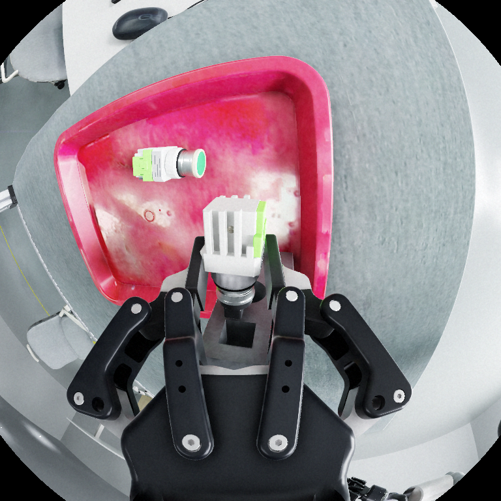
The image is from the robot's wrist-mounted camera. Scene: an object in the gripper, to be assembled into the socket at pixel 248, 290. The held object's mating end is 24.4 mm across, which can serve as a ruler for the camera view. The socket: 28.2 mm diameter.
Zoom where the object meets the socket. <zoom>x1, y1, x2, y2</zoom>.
<zoom>150, 170, 370, 390</zoom>
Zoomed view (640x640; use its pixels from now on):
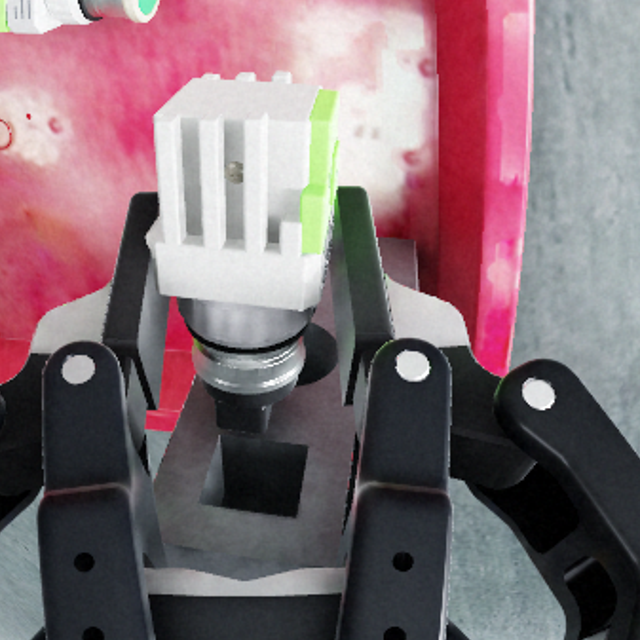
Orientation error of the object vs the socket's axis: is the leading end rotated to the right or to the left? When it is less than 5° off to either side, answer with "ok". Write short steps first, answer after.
Leading end at (249, 400)
50 mm back along its center line: (246, 206)
If it were straight, that would be at (245, 204)
The difference has a component of 0.7 px to the right
At about 5.39 px/mm, that's 0.7 / 5.39 = 0.1 mm
Its rear end leans asin(0.1 / 50) = 0° that way
Answer: ok
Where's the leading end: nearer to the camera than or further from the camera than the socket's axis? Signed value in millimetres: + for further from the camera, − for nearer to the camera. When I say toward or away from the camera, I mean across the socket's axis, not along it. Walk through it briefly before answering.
Leading end at (249, 400), socket at (285, 350)
Gap along the axis ≈ 2.3 mm
Pushed straight in, it lands at (249, 408)
Its miss has a component of 57.7 px nearer to the camera
Scale that way ≈ 2.71 px/mm
Offset = 57.7 / 2.71 = 21.3 mm
Answer: -21.3
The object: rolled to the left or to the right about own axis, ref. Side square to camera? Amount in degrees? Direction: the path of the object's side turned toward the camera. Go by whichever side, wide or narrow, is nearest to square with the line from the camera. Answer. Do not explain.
Left, 12°
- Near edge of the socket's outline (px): (286, 387)
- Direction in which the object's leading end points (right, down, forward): [-0.03, 0.87, 0.50]
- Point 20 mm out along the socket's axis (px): (286, 286)
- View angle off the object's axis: 45°
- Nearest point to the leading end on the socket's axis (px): (285, 343)
